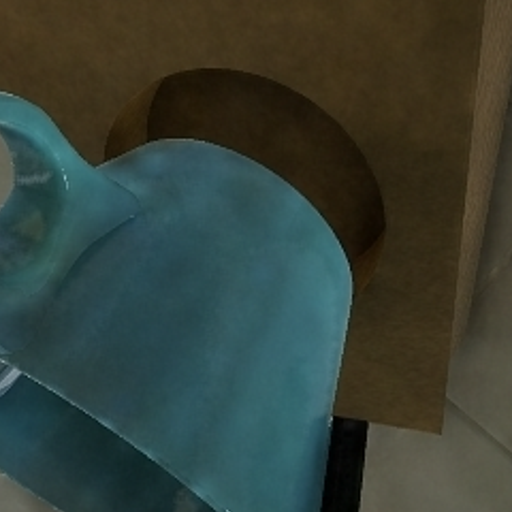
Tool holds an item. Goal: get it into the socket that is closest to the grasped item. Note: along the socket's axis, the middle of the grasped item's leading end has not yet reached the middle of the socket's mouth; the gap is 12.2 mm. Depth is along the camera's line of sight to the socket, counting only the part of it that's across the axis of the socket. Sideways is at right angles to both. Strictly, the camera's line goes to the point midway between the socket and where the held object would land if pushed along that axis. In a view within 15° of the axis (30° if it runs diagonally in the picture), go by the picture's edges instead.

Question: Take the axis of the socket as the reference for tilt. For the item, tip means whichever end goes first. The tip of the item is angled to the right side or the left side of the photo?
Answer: It is angled to the right side.
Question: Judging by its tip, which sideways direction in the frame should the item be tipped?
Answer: Left
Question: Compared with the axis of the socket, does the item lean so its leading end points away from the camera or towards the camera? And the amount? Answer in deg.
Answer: 14° towards
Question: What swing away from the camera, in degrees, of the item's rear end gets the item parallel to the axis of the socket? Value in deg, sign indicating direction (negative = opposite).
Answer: -14
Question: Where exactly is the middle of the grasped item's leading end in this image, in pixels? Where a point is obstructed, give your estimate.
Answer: [232, 247]
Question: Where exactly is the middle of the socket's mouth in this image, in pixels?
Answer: [238, 215]
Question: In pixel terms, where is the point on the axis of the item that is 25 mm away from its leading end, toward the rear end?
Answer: [178, 319]
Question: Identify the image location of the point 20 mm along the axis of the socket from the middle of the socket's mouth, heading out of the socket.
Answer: [209, 258]
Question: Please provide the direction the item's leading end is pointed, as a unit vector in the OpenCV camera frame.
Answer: [0.42, -0.66, 0.62]
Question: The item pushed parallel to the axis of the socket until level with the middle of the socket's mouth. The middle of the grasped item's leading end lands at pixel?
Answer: [248, 221]
